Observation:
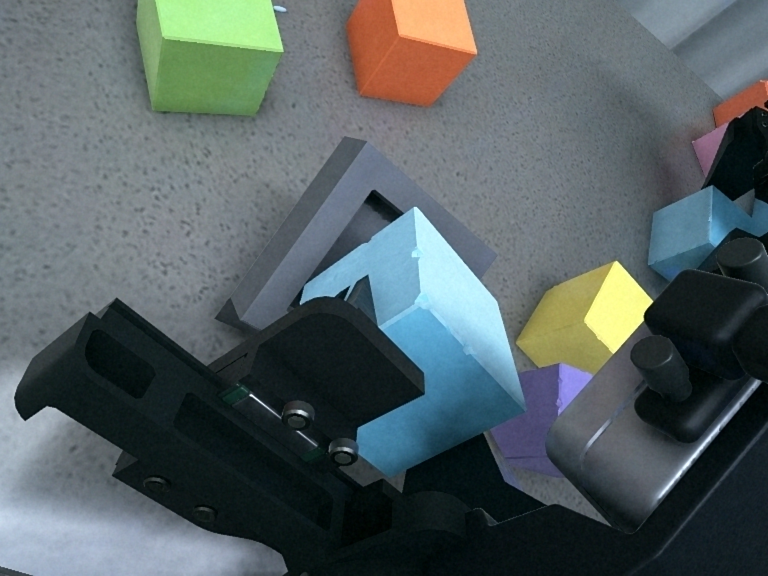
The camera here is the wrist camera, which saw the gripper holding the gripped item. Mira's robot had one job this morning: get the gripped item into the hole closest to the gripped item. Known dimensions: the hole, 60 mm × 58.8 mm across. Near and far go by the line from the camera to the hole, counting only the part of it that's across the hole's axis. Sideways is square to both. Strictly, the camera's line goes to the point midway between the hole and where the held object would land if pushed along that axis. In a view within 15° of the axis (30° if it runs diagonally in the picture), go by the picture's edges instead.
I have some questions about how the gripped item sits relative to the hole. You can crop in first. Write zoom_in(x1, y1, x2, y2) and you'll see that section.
zoom_in(150, 60, 530, 440)
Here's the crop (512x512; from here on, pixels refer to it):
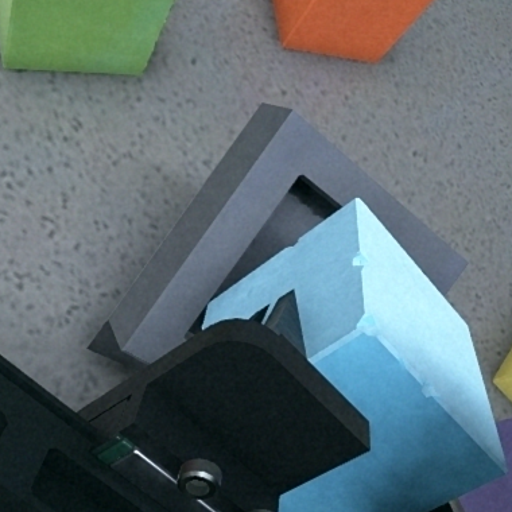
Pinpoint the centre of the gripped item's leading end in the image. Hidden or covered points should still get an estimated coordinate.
(338, 314)
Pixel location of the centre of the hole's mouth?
(312, 304)
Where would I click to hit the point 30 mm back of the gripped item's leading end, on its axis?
(340, 380)
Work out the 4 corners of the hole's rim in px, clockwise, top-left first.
(300, 172), (426, 275), (322, 418), (182, 337)
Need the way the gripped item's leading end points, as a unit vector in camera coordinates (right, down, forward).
[0.01, -0.57, 0.82]
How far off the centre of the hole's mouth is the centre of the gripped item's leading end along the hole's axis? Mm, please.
16.3 mm
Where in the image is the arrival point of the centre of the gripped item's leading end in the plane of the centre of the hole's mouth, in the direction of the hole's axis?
(316, 297)
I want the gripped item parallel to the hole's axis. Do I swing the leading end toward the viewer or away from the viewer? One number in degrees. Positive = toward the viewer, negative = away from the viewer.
8
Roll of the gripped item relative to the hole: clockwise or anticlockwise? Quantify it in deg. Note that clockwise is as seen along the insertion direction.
clockwise, 9°
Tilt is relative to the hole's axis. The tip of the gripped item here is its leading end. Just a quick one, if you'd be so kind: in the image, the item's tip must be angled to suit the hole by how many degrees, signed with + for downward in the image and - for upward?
+26°
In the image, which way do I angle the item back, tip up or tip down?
Tip down
